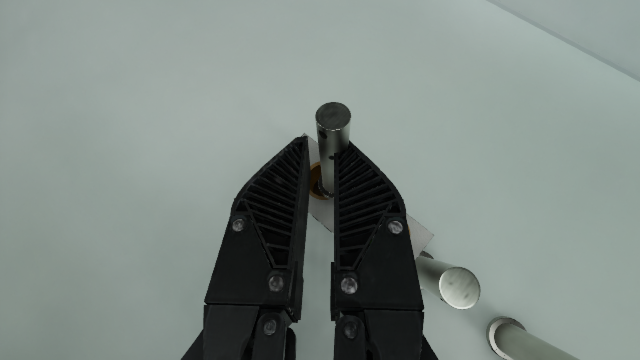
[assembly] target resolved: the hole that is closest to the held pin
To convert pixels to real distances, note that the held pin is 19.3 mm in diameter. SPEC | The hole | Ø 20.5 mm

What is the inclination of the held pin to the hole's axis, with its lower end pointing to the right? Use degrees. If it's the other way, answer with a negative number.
-0.4
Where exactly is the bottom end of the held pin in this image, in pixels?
(333, 184)
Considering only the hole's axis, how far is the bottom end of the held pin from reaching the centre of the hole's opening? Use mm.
Hard to tell from nearly end-on: probably 0 to 15 mm. A side view would help.
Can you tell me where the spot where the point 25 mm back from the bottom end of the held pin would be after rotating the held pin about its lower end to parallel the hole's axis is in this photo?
(333, 175)
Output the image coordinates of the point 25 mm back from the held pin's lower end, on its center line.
(333, 164)
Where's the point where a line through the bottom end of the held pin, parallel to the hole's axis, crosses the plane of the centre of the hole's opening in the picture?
(334, 185)
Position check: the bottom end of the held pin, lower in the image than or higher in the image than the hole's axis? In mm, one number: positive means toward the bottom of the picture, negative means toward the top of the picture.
3.6
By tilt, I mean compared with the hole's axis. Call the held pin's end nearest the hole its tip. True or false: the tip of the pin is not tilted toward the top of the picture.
True
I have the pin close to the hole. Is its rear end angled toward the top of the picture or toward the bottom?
Top
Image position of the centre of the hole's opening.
(323, 180)
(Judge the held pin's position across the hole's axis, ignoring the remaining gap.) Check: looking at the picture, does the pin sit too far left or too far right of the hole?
Too far right
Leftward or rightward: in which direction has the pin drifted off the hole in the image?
Rightward
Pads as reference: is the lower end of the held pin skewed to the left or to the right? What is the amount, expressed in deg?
Right, 0.1°
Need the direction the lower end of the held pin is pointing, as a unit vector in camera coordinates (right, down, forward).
[0.06, 0.42, 0.90]
